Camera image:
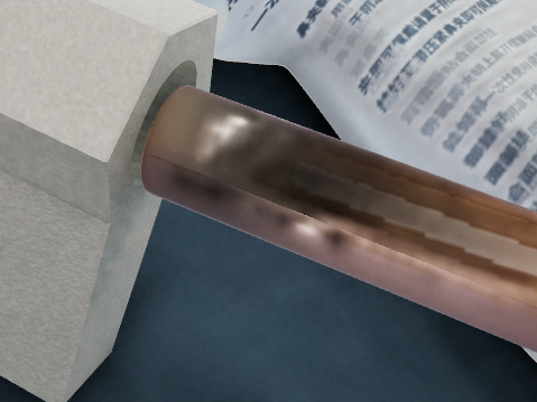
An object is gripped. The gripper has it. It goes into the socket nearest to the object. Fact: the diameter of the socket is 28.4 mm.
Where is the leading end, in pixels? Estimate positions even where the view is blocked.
(164, 137)
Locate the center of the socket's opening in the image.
(164, 123)
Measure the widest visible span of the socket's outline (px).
135
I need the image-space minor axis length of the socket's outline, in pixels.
39
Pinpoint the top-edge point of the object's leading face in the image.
(185, 84)
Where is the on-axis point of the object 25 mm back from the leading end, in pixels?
(275, 180)
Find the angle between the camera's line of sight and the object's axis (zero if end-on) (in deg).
72
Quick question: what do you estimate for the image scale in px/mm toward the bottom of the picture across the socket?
4.8
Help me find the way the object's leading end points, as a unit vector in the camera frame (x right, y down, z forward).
[-0.89, -0.36, 0.28]
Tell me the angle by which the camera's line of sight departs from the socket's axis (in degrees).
73
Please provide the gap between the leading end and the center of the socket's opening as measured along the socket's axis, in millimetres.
2
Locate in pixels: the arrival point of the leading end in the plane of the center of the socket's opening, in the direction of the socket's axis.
(158, 134)
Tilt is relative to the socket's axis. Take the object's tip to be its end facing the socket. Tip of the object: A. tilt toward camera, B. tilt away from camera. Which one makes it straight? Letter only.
A
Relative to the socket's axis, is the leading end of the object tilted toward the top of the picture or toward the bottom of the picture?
Down
